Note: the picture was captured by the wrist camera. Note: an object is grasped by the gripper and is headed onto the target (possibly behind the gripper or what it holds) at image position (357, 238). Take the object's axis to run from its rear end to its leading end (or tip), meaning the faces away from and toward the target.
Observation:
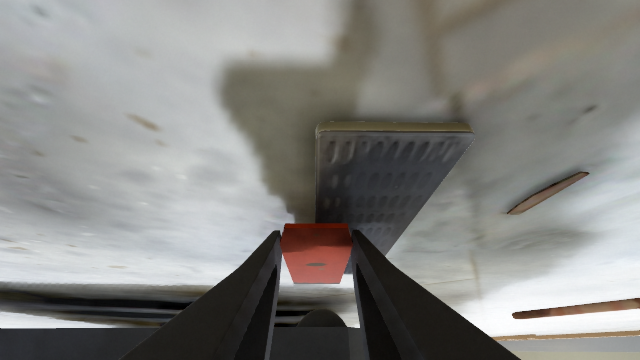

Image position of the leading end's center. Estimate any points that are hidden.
(316, 261)
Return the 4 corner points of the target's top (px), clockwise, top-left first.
(314, 130), (482, 132), (371, 274), (314, 274)
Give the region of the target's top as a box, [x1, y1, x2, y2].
[314, 130, 482, 274]
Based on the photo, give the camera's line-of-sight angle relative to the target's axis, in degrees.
68°
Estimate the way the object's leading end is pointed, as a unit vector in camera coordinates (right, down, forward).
[0.00, -0.82, 0.58]
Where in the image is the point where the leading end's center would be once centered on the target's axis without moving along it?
(359, 259)
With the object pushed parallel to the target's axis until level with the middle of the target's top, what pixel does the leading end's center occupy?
(316, 241)
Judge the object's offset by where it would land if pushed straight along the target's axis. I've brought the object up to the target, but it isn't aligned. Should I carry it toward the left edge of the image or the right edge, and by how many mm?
The right edge, 24.4 mm
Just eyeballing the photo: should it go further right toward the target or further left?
It should go further right.
